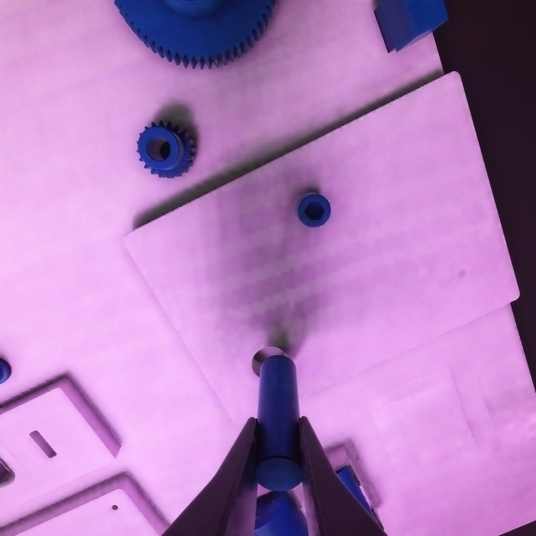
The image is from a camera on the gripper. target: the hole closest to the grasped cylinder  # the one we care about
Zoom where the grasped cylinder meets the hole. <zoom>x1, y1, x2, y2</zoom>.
<zoom>200, 316, 420, 536</zoom>
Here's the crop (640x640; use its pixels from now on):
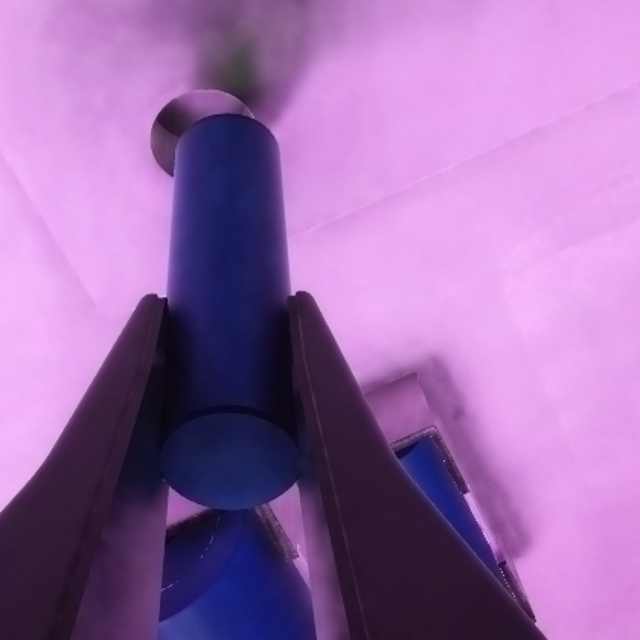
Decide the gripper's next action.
Swing the grasped cylinder's tail end 6° right and 6° toward the camera, pivoting on its leading end. Shift the grasped cylinder 0.33 cm left and 0.23 cm away from the camera. Then guide it straight in.
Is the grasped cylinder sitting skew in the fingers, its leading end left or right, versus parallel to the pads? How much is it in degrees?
0°
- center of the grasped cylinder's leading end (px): (227, 154)
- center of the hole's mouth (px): (204, 138)
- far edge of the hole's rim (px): (211, 184)
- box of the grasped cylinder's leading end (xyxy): [175, 111, 279, 195]
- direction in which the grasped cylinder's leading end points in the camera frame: [0.02, -0.38, 0.92]
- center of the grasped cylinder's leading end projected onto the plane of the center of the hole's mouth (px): (222, 122)
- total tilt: 9°
